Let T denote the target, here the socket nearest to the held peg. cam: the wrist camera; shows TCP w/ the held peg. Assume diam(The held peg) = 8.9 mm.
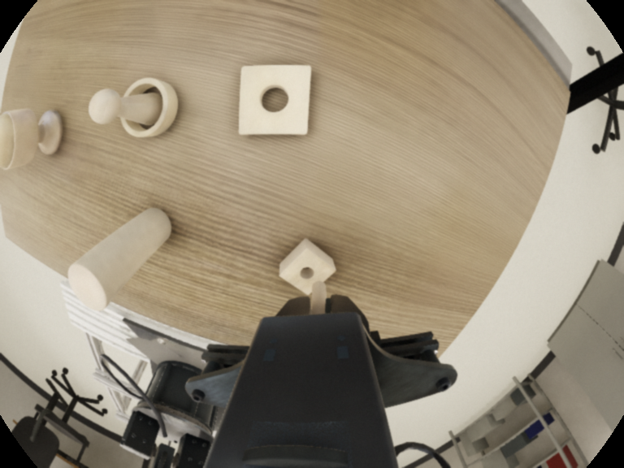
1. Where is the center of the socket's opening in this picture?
(307, 273)
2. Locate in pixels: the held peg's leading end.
(318, 286)
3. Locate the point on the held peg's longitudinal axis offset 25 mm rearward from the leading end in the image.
(319, 311)
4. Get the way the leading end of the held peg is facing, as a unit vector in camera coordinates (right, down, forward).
[0.01, -0.40, 0.92]
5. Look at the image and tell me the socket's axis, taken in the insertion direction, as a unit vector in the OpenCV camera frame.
[-0.08, -0.40, 0.92]
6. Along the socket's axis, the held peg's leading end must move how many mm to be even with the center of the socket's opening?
19.2 mm
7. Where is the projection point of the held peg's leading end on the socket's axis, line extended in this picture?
(308, 289)
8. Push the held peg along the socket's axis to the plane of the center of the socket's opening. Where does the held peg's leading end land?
(316, 270)
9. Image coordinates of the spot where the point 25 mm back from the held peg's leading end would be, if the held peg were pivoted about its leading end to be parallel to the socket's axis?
(323, 311)
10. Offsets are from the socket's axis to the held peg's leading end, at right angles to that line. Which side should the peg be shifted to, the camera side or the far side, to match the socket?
The far side, 1.4 mm.
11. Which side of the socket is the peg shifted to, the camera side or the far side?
The camera side, 1.4 mm.
